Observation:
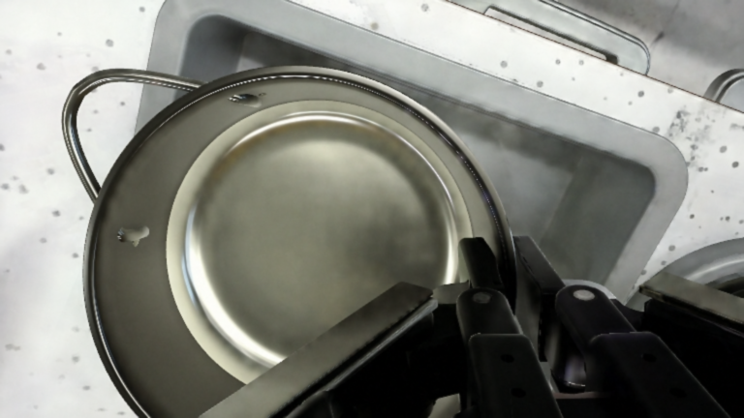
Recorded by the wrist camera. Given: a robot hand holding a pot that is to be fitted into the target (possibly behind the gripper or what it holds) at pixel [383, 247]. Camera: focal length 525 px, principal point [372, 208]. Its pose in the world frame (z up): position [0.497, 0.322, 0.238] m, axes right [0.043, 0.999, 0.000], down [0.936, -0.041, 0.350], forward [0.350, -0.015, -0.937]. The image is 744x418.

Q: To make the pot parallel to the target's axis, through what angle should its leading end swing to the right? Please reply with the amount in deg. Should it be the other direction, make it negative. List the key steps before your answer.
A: Leading end at [324, 249]
50 mm back along its center line: [304, 281]
If it were straight, that would be at [311, 315]
The difference has a component of 8.4 px to the left
At about 3.15 px/mm, that's 8.4 / 3.15 = 2.7 mm
Its back end leans asin(2.7 / 50) = 3° that way, so its leading end points to the right
=> -3
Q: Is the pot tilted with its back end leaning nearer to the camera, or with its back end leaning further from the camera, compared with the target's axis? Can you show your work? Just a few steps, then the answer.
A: Leading end at [324, 249]
50 mm back along its center line: [304, 281]
If it were straight, that would be at [311, 315]
The difference has a component of 31.4 px nearer to the camera
At about 2.75 px/mm, that's 31.4 / 2.75 = 11.4 mm
Its back end leans asin(11.4 / 50) = 13° that way, so its leading end points further from the camera
=> Nearer
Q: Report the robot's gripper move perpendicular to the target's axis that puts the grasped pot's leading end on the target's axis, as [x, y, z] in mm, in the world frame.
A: [18.4, 24.6, 0.0]
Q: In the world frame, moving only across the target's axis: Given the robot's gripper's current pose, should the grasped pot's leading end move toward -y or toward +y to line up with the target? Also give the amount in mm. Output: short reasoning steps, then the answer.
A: Move to the right ≈ 26.5 mm, along [0.11, 0.99, 0.00]
Move further from the camera ≈ 15.5 mm, along [0.99, -0.11, 0.00]
y: 26.5 × 0.99 + 15.5 × -0.11 = 24.5 mm
=> +y, 24.5 mm
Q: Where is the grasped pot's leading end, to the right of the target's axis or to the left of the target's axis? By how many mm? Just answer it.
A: Left, 26.5 mm
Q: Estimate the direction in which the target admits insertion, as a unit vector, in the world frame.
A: [0.00, 0.00, -1.00]
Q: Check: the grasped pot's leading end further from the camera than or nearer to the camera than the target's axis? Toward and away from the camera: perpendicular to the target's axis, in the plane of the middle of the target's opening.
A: Nearer
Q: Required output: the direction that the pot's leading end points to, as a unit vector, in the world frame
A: [0.23, 0.03, -0.97]
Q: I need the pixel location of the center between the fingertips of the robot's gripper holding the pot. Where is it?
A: [495, 261]
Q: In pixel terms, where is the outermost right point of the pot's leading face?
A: [451, 258]
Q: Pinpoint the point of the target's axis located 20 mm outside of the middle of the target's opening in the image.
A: [384, 265]
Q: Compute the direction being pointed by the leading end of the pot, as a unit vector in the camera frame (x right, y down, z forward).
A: [0.04, -0.12, 0.99]
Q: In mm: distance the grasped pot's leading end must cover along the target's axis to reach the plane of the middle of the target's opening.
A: 39.7 mm
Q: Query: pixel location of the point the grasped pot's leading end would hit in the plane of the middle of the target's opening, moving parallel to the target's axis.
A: [331, 214]
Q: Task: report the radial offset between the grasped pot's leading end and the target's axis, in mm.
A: 30.7 mm
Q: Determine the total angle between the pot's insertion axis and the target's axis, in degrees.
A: 14°
